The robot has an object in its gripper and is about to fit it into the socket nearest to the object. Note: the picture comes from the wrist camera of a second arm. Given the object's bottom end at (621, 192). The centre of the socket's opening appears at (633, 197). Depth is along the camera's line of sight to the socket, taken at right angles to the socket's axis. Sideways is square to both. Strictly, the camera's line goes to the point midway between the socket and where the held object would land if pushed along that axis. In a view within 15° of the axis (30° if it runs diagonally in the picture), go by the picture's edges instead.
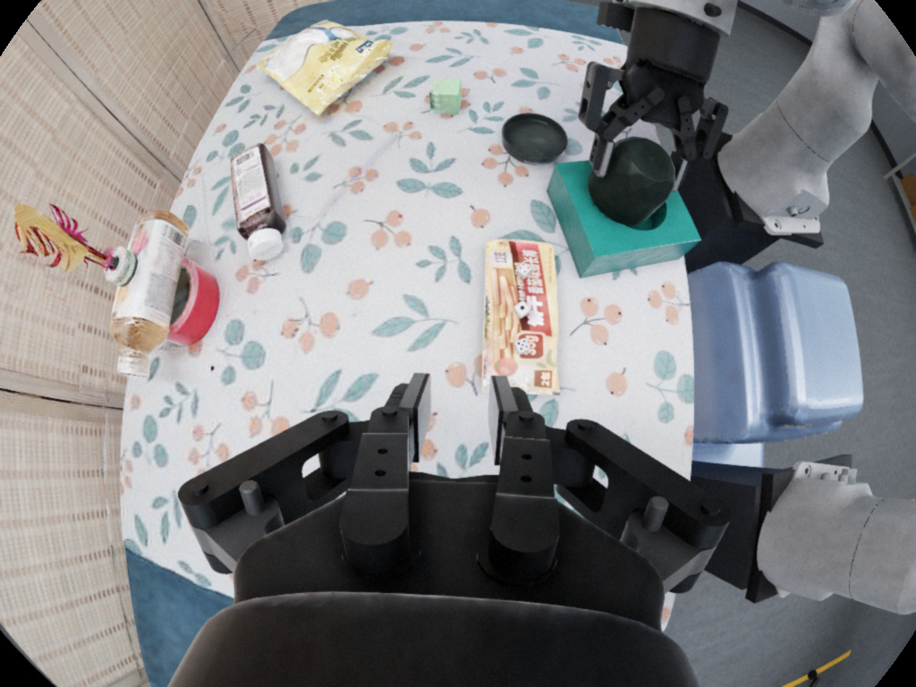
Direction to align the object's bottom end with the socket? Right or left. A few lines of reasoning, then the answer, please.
Bottom at (621, 192), socket at (633, 197)
Gap along the axis ≈ 4.9 mm
Pushed straight in, it lands at (620, 194)
Its miss has a component of 13.2 px left
Scale that way ≈ 0.94 px/mm
Offset = 13.2 / 0.94 = 14.0 mm
=> Right
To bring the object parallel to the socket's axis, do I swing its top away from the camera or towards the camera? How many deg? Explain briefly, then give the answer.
If it were straight, the object would be seen about 43° from end-on
It's seen about 40° from end-on
Its top leans 43 - 40 = 3° towards the camera, so its bottom points away from the camera
=> Away, 3°
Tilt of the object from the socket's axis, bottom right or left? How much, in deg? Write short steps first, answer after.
Bottom at (621, 192)
50 mm back along its center line: (643, 168)
If it were straight, that would be at (639, 163)
The difference has a component of 5.7 px right
At about 1.07 px/mm, that's 5.7 / 1.07 = 5.3 mm
Its top leans asin(5.3 / 50) = 6° that way, so its bottom points left
=> Left, 6°
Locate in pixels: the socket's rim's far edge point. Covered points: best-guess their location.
(647, 176)
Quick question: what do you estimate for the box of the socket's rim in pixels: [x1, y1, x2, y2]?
[598, 168, 666, 230]
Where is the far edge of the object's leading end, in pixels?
(635, 171)
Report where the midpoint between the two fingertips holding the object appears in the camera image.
(634, 181)
